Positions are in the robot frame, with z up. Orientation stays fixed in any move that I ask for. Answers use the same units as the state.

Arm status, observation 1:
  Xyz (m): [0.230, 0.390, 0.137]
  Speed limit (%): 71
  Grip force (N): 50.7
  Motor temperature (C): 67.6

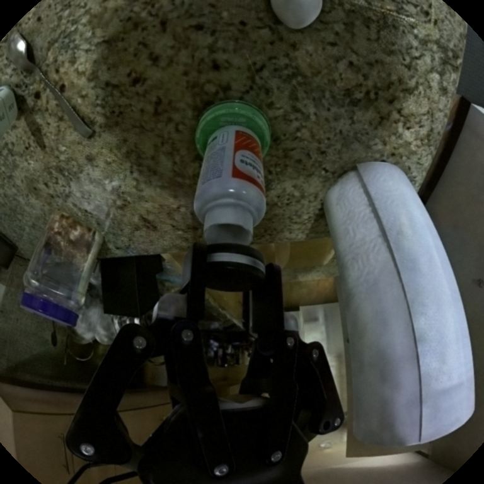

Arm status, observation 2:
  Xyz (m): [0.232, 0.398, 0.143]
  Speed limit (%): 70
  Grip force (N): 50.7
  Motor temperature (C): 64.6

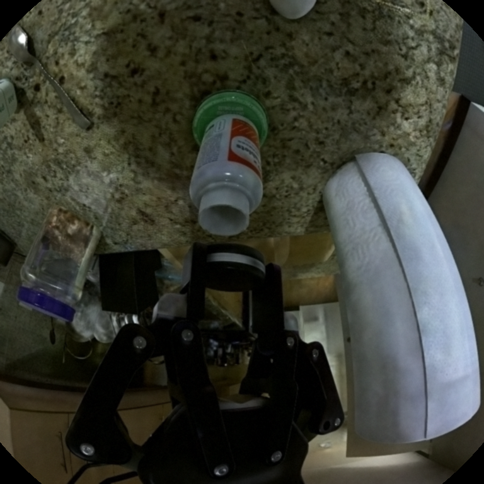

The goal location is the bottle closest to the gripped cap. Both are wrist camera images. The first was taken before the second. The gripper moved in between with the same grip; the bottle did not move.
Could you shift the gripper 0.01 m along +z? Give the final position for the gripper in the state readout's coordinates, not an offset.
[0.232, 0.398, 0.153]

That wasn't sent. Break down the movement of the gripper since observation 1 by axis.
[0.002, 0.008, 0.006]

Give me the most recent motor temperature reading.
64.6 C
